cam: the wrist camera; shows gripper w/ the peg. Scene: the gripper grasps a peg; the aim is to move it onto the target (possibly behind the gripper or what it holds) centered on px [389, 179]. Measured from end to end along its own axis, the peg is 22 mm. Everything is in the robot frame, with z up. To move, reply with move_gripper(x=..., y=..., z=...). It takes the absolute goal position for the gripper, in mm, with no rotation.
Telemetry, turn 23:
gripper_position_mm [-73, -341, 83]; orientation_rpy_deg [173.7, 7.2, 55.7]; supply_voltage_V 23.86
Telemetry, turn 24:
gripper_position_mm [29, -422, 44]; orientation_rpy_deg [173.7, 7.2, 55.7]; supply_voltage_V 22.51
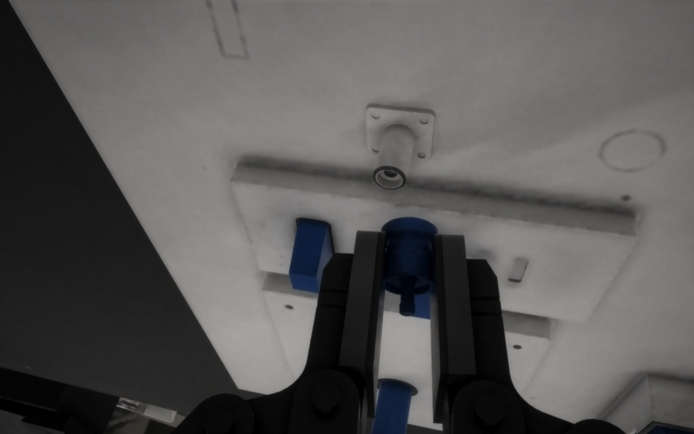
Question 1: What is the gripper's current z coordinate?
44

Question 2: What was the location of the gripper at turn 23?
[-73, -341, 83]

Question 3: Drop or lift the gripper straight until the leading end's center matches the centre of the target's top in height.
move_gripper(x=29, y=-422, z=37)
